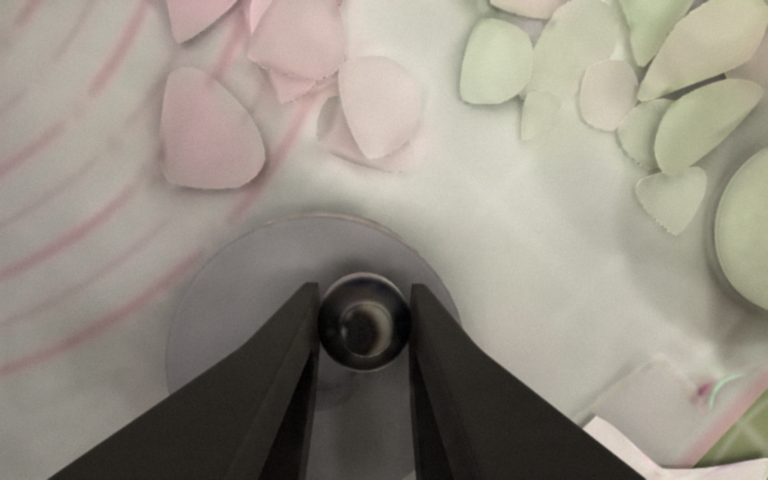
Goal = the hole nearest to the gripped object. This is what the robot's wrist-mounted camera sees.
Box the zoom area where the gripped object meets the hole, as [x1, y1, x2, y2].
[180, 130, 530, 480]
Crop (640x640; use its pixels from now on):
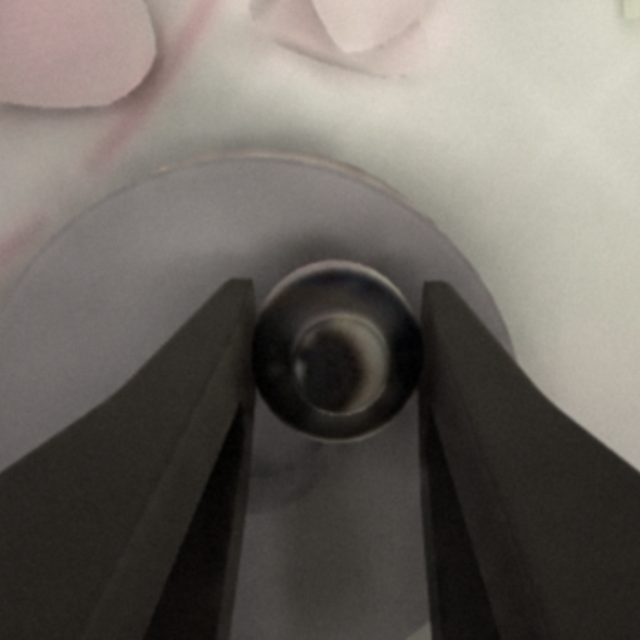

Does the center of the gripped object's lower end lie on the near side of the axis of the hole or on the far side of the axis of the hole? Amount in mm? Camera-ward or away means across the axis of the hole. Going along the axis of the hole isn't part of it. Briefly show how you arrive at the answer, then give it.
Leading end at (335, 342), hole at (252, 431)
Gap along the axis ≈ 4.2 mm
Pushed straight in, it lands at (334, 334)
Its miss has a component of 103.1 px to the near side
Scale that way ≈ 7.33 px/mm
Offset = 103.1 / 7.33 = 14.1 mm
Answer: near side, 14.1 mm

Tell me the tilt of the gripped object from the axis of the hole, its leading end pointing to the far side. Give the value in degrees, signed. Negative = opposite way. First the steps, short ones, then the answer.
Leading end at (335, 342)
30 mm back along its center line: (340, 364)
If it were straight, that would be at (340, 419)
The difference has a component of 52.9 px to the near side
At about 10.01 px/mm, that's 52.9 / 10.01 = 5.3 mm
Its back end leans asin(5.3 / 30) = 10° that way, so its leading end points to the far side
Answer: +10

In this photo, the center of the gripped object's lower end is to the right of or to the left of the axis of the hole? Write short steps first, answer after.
Leading end at (335, 342), hole at (252, 431)
Gap along the axis ≈ 4.2 mm
Pushed straight in, it lands at (334, 334)
Its miss has a component of 73.6 px right
Scale that way ≈ 7.54 px/mm
Offset = 73.6 / 7.54 = 9.8 mm
Answer: right

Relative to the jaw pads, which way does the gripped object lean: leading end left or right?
left
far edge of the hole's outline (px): (246, 513)
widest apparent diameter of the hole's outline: 172 px
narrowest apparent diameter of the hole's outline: 164 px
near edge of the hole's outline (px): (259, 348)
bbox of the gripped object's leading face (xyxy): [253, 260, 416, 424]
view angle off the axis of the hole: 20 degrees
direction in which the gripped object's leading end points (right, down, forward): [-0.06, 0.07, 1.00]
